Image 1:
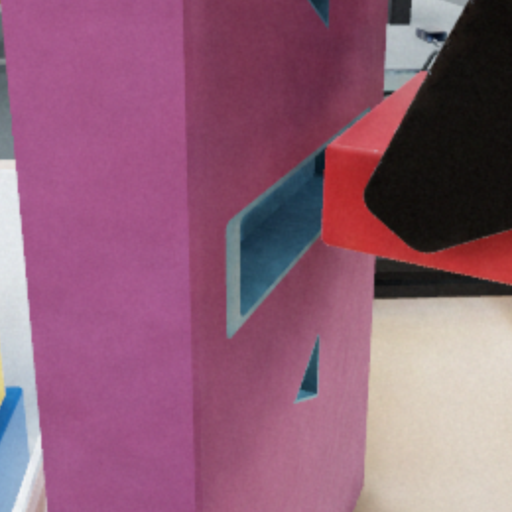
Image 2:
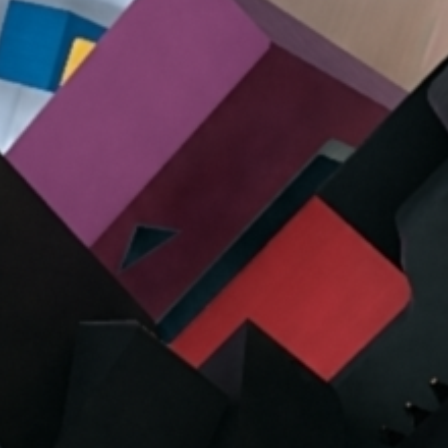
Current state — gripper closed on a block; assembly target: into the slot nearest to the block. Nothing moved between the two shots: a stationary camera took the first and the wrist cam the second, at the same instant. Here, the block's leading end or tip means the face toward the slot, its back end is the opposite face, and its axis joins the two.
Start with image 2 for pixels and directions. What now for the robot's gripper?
Move the block 11.5 mm farther from the camera. Then guide it straight in.
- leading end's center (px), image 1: [378, 139]
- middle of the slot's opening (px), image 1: [315, 196]
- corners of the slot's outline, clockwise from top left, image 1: [240, 219], [365, 114], [362, 182], [240, 320]
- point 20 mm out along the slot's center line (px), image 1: [428, 215]
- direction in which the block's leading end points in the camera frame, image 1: [-0.90, -0.12, 0.41]
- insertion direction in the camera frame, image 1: [-0.90, -0.11, 0.42]
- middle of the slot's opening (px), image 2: [241, 255]
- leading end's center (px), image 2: [256, 272]
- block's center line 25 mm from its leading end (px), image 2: [330, 363]
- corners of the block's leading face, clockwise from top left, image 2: [342, 164], [368, 175], [182, 365], [144, 368]
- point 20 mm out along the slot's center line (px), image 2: [294, 322]
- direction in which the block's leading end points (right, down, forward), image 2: [-0.61, -0.70, 0.37]
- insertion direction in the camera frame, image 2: [-0.60, -0.71, 0.38]
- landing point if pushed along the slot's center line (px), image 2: [230, 238]
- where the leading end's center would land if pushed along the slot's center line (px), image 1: [325, 132]
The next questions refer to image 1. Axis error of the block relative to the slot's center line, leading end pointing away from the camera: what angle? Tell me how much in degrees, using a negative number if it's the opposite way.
-0.5
